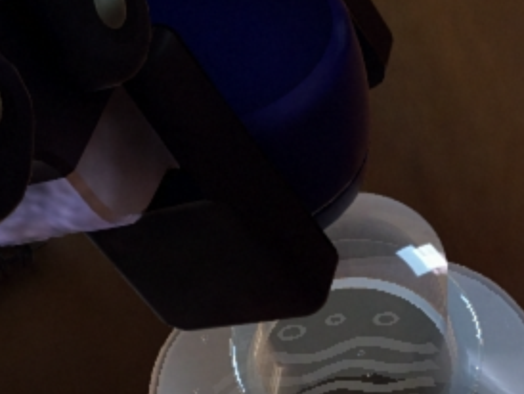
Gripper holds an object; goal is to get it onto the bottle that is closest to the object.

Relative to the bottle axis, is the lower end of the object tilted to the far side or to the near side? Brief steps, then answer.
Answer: Lower end at (251, 169)
20 mm back along its center line: (217, 49)
If it were straight, that would be at (235, 56)
The difference has a component of 10.3 px to the far side
At about 6.8 px/mm, that's 10.3 / 6.8 = 1.5 mm
Its back end leans asin(1.5 / 20) = 4° that way, so its lower end points to the near side
Final answer: Near side
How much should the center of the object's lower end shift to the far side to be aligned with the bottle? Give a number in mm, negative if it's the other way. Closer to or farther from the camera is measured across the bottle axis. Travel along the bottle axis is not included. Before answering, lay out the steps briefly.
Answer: Lower end at (251, 169), bottle at (350, 267)
Gap along the axis ≈ 9.9 mm
Pushed straight on, it lands at (257, 216)
Its miss has a component of 59.0 px to the far side
Scale that way ≈ 6.64 px/mm
Offset = 59.0 / 6.64 = 8.9 mm
Final answer: -8.9
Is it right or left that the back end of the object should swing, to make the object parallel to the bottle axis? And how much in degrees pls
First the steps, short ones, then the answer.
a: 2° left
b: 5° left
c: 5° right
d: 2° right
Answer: Lower end at (251, 169)
20 mm back along its center line: (217, 49)
If it were straight, that would be at (235, 56)
The difference has a component of 17.7 px left
At about 9.28 px/mm, that's 17.7 / 9.28 = 1.9 mm
Its back end leans asin(1.9 / 20) = 5° that way, so its lower end points right
Final answer: c
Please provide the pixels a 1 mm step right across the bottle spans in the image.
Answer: 8.4
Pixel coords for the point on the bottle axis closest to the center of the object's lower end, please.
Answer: (349, 221)
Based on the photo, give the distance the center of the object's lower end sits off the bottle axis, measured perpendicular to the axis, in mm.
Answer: 14.0 mm
